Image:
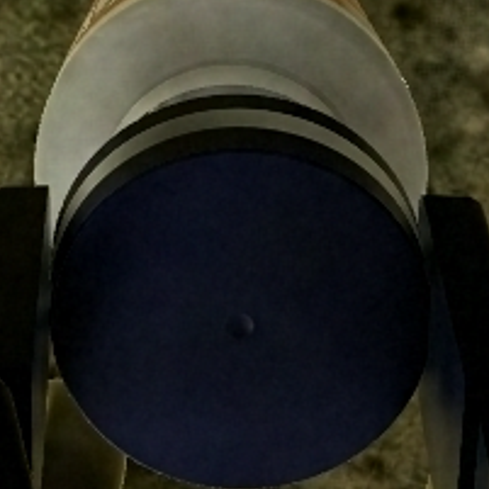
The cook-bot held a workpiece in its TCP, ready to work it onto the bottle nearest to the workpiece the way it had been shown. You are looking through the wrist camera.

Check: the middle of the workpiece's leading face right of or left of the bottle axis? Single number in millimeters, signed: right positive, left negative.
0
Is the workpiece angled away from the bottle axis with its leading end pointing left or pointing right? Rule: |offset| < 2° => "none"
none
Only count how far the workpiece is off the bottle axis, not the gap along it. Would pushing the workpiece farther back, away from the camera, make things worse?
Yes
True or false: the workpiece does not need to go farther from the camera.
True
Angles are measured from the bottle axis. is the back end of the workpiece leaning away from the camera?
yes
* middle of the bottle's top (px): (231, 220)
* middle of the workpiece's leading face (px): (235, 262)
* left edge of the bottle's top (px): (91, 225)
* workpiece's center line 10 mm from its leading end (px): (238, 309)
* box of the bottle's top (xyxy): [93, 84, 371, 355]
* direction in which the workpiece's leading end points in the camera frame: [0.04, -0.28, 0.96]
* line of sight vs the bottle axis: 16°
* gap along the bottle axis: 8 mm
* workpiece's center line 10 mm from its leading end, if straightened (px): (236, 293)
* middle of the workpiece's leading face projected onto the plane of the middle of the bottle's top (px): (234, 240)
